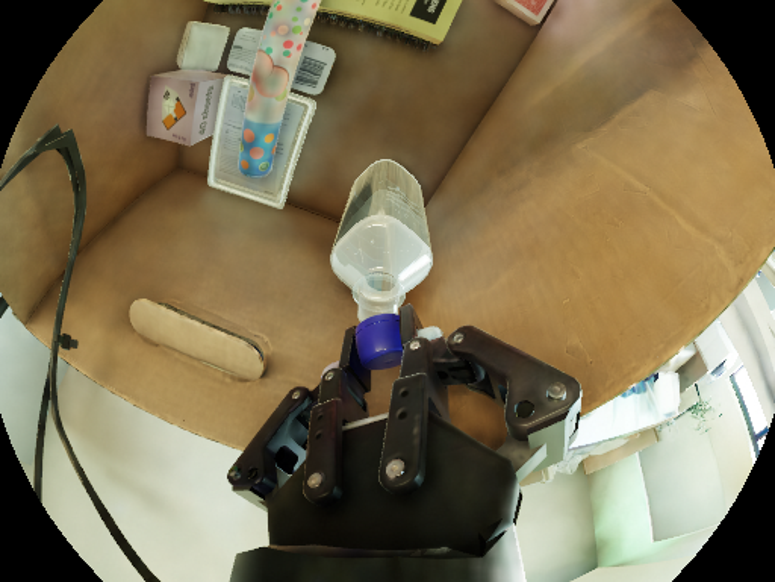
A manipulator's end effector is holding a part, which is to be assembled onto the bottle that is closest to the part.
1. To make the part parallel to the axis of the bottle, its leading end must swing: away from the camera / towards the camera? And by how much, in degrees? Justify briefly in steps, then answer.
Leading end at (379, 325)
20 mm back along its center line: (388, 358)
If it were straight, that would be at (378, 355)
The difference has a component of 3.7 px away from the camera
At about 1.0 px/mm, that's 3.7 / 1.0 = 3.7 mm
Its rear end leans asin(3.7 / 20) = 11° that way, so its leading end points towards the camera
=> Away, 11°
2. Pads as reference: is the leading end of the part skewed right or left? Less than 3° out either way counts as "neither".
neither
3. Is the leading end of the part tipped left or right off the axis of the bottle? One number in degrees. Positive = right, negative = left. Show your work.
Leading end at (379, 325)
20 mm back along its center line: (388, 358)
If it were straight, that would be at (378, 355)
The difference has a component of 10.1 px right
At about 1.91 px/mm, that's 10.1 / 1.91 = 5.3 mm
Its rear end leans asin(5.3 / 20) = 15° that way, so its leading end points left
=> -15
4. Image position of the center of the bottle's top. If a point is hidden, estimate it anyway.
(377, 317)
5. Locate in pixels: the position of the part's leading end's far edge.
(378, 336)
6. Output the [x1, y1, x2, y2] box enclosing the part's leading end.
[354, 312, 404, 337]
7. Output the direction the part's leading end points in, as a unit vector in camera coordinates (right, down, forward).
[-0.23, -0.81, 0.53]
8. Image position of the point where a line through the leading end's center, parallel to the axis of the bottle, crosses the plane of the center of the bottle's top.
(380, 317)
